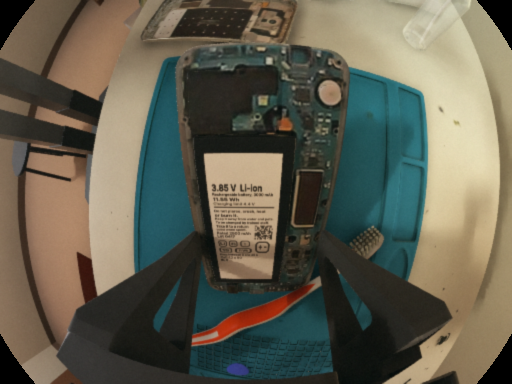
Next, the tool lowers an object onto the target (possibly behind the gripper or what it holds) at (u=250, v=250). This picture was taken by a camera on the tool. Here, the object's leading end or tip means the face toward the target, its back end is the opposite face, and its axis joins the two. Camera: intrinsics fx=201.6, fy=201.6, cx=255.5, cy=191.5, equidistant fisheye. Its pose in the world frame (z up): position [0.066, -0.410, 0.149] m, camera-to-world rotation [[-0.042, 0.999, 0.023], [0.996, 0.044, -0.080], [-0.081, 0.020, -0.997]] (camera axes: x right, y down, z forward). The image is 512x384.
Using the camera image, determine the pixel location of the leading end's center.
(261, 205)

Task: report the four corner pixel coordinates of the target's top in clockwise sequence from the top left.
(168, 62), (385, 83), (322, 381), (149, 350)

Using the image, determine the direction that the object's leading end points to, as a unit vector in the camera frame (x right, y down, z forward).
[-0.01, -0.48, 0.87]

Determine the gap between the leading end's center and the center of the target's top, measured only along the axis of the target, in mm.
37.0 mm

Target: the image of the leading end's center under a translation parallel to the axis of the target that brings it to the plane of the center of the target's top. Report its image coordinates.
(264, 200)

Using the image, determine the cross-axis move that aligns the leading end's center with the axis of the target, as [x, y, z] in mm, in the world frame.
[34.5, -7.9, 0.0]

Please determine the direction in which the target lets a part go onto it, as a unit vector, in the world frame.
[0.00, 0.00, -1.00]

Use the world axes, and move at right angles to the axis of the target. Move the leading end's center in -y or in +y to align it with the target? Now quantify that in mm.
-y, 7.9 mm

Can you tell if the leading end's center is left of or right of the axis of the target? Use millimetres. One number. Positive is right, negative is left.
9.3

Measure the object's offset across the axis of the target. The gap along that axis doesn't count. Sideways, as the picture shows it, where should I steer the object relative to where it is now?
Further left

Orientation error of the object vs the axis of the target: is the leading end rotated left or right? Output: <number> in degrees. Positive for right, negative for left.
-5

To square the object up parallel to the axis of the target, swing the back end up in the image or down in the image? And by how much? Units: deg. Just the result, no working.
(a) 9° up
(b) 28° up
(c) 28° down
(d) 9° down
b

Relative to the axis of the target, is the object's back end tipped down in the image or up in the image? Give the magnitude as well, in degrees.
down, 28°

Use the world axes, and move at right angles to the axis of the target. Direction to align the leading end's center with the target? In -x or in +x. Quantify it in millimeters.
+x, 34.5 mm

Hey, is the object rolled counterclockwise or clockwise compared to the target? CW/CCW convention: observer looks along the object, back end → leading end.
counterclockwise

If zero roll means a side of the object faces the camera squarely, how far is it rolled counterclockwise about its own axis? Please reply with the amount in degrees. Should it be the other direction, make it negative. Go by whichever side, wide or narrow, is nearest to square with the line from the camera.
-4

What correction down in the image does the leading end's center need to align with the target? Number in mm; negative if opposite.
34.1

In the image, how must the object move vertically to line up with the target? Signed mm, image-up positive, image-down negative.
-34.1 mm
